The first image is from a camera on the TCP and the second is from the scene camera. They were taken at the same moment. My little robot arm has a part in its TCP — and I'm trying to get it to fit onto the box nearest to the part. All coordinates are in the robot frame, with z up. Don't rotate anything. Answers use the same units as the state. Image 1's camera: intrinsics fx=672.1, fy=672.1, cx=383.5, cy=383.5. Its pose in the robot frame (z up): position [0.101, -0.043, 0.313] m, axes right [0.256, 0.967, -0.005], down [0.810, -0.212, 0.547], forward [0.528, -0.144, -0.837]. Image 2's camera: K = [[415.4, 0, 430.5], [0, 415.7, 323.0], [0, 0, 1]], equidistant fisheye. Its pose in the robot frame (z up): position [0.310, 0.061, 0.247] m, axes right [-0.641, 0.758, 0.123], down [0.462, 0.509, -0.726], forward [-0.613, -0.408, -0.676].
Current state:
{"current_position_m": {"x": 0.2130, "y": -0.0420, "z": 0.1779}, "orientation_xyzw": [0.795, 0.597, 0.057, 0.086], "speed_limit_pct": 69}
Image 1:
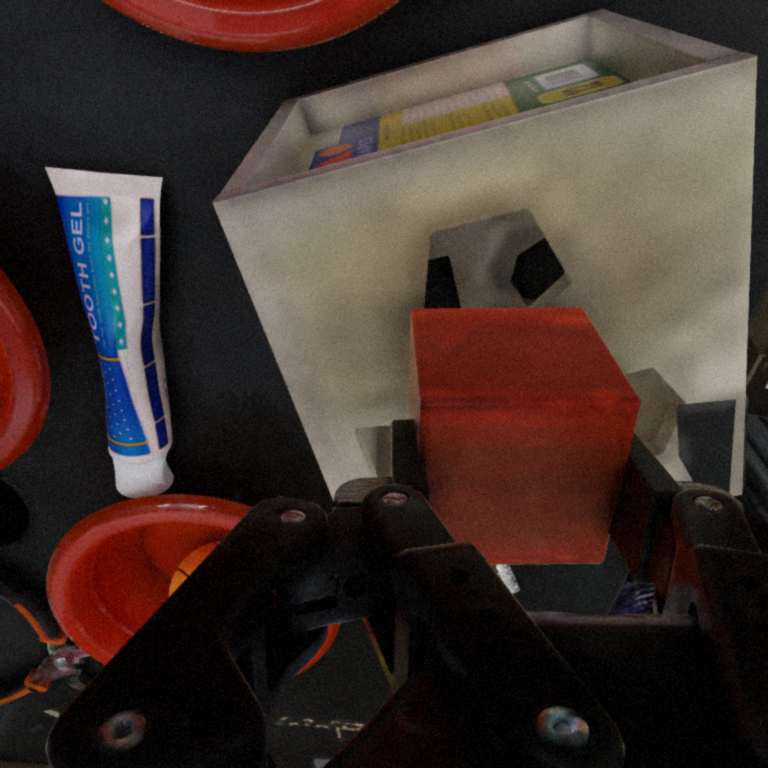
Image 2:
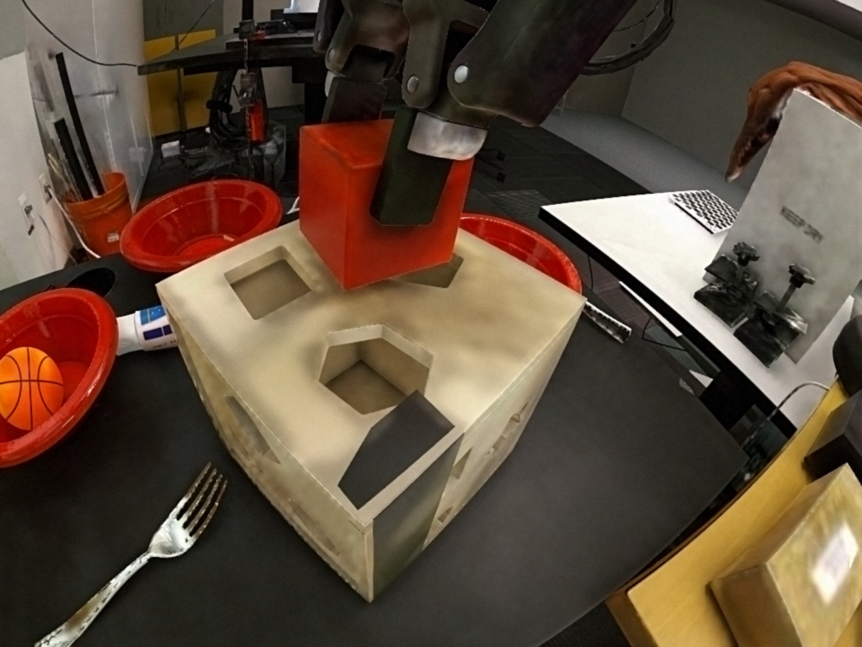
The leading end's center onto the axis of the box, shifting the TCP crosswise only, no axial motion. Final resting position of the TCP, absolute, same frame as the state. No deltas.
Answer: {"x": 0.2194, "y": -0.0342, "z": 0.1779}
